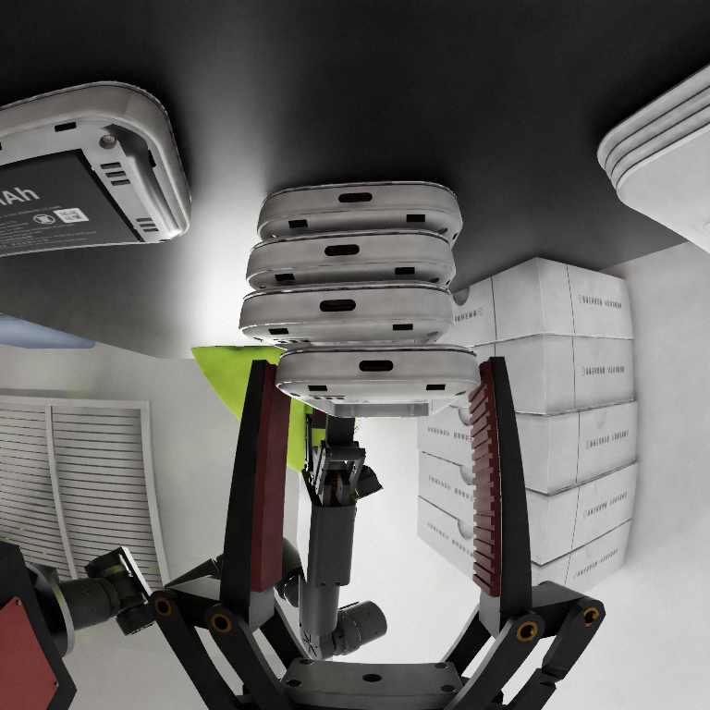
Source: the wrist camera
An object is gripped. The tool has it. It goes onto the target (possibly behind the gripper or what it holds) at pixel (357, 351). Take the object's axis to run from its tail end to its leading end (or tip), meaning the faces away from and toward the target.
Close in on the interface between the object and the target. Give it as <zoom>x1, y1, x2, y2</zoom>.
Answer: <zoom>130, 150, 530, 550</zoom>
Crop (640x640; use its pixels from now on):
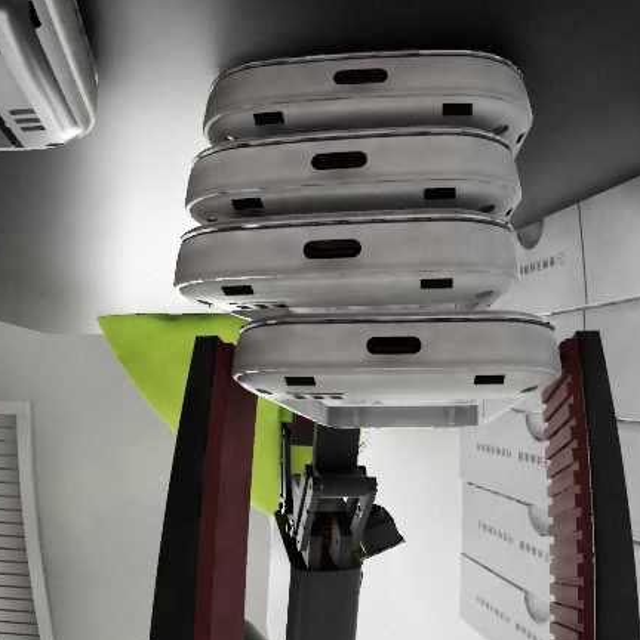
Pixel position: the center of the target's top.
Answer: (364, 321)
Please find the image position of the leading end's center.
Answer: (400, 360)
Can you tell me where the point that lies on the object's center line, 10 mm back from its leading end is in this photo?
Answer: (400, 398)
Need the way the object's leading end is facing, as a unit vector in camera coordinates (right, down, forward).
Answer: [0.01, -0.97, 0.24]
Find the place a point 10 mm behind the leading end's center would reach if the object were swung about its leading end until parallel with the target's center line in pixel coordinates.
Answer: (400, 398)
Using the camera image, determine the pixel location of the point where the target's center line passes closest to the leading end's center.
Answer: (365, 360)
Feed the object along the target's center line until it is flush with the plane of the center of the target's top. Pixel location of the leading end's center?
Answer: (399, 323)
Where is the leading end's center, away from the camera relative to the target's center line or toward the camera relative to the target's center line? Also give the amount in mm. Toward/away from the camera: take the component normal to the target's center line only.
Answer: Unclear from this view: somewhere between 4 mm away and 21 mm away. A closer look or another angle would help.
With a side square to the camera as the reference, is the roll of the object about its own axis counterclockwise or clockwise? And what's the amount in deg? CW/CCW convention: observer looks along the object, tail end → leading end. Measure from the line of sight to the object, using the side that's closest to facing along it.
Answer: counterclockwise, 1°
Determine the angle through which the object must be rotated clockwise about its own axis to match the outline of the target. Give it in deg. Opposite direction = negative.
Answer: 0
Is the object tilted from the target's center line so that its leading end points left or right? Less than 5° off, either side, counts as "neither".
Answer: neither
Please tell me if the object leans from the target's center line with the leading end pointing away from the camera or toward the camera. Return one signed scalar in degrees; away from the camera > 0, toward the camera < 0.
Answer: 10
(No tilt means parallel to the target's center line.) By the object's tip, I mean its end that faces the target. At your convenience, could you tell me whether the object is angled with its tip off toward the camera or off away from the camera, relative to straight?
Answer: Away
